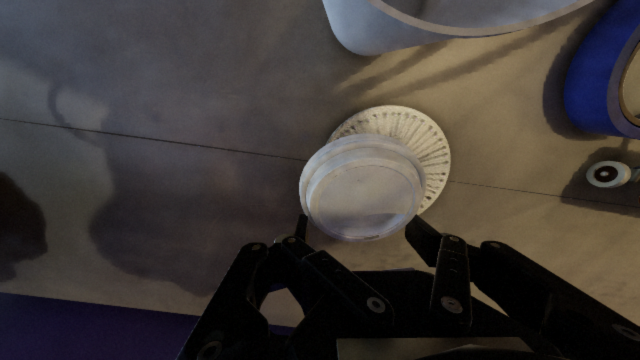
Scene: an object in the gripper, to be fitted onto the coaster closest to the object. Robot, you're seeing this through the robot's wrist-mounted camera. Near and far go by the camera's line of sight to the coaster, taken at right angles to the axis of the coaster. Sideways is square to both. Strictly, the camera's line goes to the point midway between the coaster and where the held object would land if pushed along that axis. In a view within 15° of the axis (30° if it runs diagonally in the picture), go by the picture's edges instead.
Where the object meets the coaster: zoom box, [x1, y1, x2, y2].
[200, 20, 480, 300]
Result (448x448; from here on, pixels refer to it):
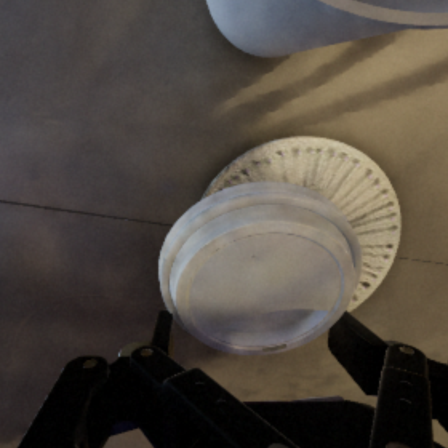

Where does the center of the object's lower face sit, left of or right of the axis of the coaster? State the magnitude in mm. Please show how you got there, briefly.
Leading end at (255, 273), coaster at (293, 247)
Gap along the axis ≈ 15.7 mm
Pushed straight on, it lands at (250, 260)
Its miss has a component of 43.8 px left
Scale that way ≈ 2.02 px/mm
Offset = 43.8 / 2.02 = 21.7 mm
Answer: Left, 21.7 mm

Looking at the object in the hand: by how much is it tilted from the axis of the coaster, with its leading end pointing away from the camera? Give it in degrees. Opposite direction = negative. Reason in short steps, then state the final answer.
If it were straight, the object would be seen about 27° from end-on
It's seen about 40° from end-on
Its tail end leans 40 - 27 = 13° away from the camera, so its leading end points toward the camera
Answer: -13
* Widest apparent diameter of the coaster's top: 218 px
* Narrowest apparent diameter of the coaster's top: 189 px
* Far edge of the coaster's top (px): (332, 323)
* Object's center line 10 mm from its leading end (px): (259, 287)
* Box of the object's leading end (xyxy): [159, 181, 356, 337]
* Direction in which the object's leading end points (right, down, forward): [0.00, -0.58, 0.82]
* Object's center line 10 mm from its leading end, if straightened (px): (258, 283)
